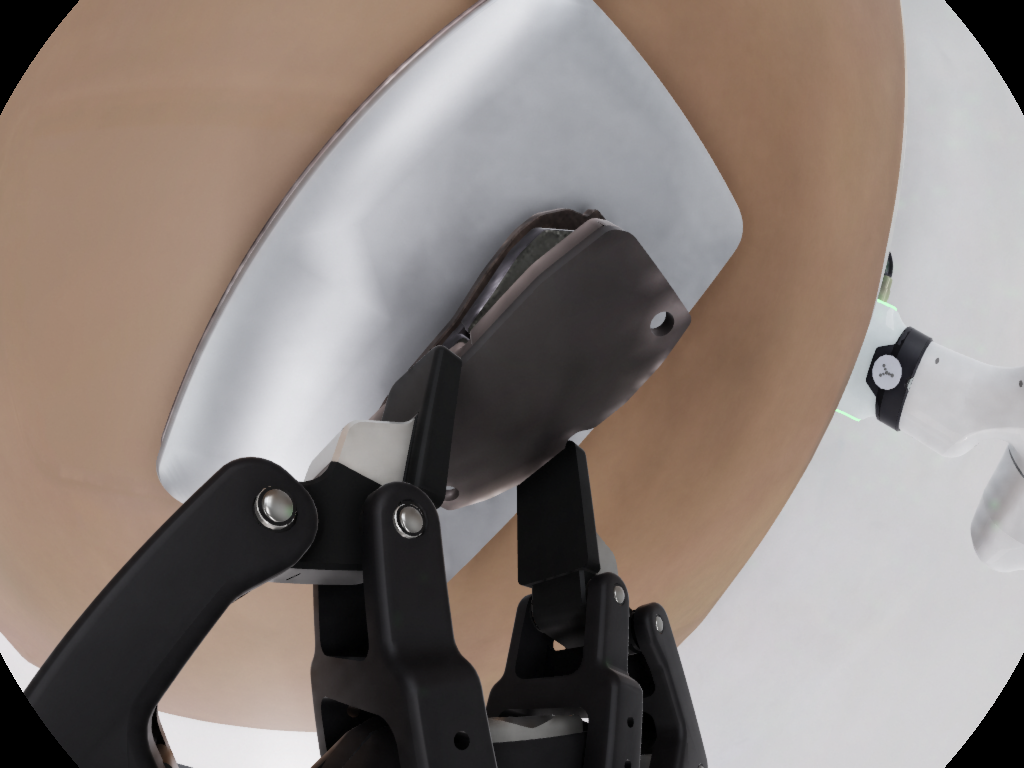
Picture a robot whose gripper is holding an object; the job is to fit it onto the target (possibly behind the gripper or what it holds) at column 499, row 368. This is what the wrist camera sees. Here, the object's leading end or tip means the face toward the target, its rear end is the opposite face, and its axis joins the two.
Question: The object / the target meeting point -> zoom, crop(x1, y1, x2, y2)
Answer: crop(260, 40, 880, 660)
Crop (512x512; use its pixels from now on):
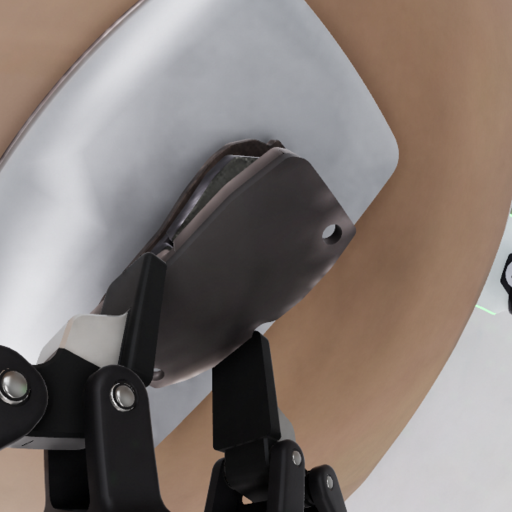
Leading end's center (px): (196, 261)
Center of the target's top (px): (197, 271)
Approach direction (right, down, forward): [-0.34, -0.41, 0.84]
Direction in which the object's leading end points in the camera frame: [-0.15, -0.55, 0.82]
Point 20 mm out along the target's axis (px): (218, 296)
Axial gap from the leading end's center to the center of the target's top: 12 mm
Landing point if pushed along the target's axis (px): (186, 249)

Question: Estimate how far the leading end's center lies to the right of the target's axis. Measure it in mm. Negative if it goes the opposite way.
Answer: -4

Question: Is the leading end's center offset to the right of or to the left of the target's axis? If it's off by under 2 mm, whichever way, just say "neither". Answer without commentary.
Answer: Left

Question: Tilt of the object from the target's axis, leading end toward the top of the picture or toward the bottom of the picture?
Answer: Up

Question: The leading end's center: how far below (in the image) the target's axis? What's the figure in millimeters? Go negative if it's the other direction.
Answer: -9

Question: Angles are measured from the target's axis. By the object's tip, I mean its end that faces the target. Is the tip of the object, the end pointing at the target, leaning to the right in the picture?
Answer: Yes
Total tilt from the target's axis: 14°
